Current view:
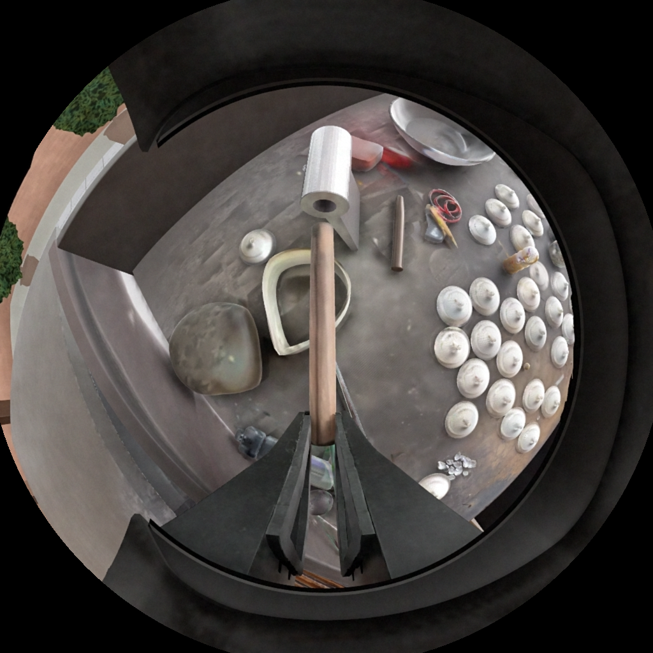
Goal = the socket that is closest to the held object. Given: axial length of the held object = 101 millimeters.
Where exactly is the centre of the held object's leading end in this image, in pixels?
(322, 228)
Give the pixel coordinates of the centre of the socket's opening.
(324, 206)
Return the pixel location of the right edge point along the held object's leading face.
(333, 228)
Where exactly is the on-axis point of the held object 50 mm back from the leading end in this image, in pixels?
(322, 325)
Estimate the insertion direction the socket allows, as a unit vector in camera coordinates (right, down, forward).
[0.07, -0.99, 0.08]
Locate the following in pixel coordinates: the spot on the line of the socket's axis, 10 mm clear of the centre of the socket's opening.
(323, 222)
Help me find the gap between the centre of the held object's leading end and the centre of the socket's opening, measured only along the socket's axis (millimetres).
10.0 mm
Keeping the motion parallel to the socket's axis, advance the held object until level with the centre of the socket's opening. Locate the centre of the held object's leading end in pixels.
(323, 212)
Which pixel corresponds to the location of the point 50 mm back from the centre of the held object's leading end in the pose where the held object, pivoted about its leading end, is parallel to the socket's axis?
(313, 326)
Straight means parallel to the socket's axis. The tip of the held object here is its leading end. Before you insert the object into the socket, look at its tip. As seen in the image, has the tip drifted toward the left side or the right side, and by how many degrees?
The left side, 4 degrees
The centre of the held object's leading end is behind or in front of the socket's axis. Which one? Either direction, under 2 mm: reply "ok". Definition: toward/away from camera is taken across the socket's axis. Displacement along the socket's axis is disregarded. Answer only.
Behind
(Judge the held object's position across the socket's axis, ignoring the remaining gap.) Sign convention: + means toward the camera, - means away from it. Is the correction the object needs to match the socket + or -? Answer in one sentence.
The correction is +.
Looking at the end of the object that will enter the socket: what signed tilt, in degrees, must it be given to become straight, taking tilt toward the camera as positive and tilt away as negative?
8°
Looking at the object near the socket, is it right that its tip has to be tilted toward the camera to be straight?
Yes
